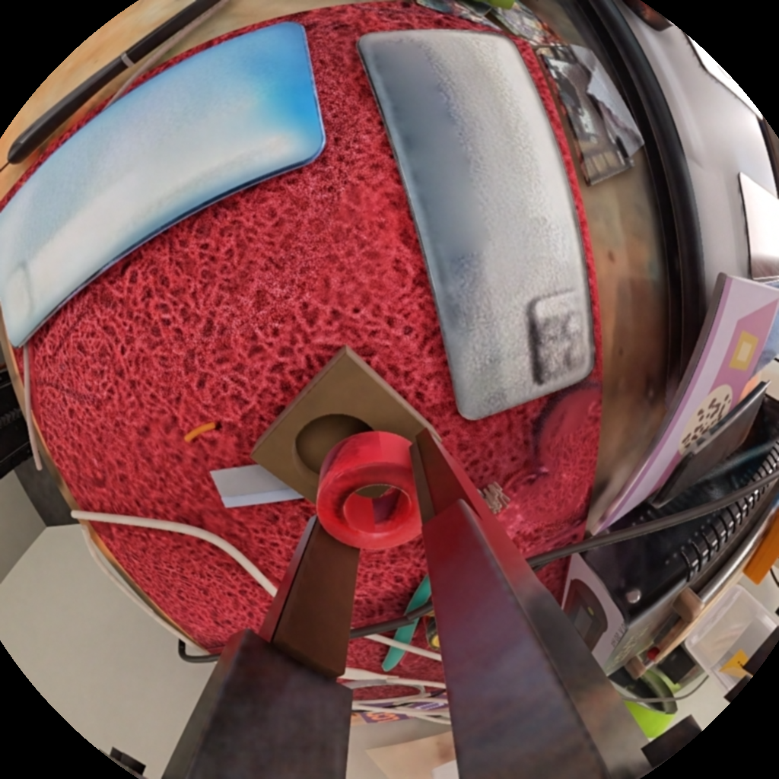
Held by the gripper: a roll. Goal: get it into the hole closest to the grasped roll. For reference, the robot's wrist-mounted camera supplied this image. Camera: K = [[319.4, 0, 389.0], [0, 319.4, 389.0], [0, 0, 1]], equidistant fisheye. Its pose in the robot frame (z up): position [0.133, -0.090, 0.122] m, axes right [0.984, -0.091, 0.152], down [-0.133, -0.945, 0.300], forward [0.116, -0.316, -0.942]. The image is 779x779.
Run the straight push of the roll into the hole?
Not yet. Tilt the roll's back end 3° right and 4° to the near side, pivoting on its leading end. Move the roll 10.8 mm left and 3.1 mm to the far side. Then push it straight in.
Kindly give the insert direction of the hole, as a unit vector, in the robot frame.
[0.00, 0.00, -1.00]
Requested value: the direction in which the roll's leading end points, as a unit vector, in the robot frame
[0.05, 0.07, -1.00]
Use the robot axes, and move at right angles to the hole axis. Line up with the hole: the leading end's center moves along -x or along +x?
-x
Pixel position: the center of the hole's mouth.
[337, 455]
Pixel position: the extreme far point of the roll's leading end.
[376, 514]
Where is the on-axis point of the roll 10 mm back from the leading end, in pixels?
[376, 498]
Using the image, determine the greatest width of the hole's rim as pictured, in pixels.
90
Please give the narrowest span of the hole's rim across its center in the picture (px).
78
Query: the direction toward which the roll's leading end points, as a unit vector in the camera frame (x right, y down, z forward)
[-0.11, -0.37, 0.92]
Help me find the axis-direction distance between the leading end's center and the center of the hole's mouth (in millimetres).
20.0
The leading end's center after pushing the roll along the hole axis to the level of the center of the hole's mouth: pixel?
[367, 444]
